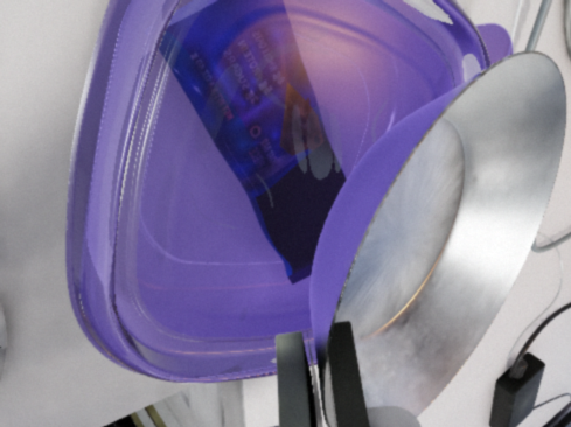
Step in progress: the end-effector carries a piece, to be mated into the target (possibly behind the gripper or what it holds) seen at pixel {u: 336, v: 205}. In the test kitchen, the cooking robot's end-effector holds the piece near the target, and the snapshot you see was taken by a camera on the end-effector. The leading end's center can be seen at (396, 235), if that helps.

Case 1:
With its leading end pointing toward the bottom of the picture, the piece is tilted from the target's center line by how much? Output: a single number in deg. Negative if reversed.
+6
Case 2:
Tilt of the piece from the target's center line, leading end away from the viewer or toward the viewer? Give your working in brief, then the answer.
If it were straight, the piece would be seen about 54° from end-on
It's seen about 62° from end-on
Its back end leans 62 - 54 = 8° away from the viewer, so its leading end points toward the viewer
=> Toward
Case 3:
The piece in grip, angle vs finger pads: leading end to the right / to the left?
Left
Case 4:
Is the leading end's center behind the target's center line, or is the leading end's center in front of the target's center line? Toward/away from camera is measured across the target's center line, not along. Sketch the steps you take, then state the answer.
Leading end at (396, 235), target at (336, 205)
Gap along the axis ≈ 28.7 mm
Pushed straight in, it lands at (345, 202)
Its miss has a component of 6.6 px away from the viewer
Scale that way ≈ 1.78 px/mm
Offset = 6.6 / 1.78 = 3.7 mm
=> Behind
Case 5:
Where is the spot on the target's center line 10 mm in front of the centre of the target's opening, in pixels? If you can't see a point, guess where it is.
(352, 216)
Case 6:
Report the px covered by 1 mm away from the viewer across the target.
1.8
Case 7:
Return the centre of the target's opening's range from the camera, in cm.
19.3 cm
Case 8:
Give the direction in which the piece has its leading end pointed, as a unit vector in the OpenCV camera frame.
[-0.77, -0.44, 0.46]
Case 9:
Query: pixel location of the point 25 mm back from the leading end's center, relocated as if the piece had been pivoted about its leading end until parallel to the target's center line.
(448, 269)
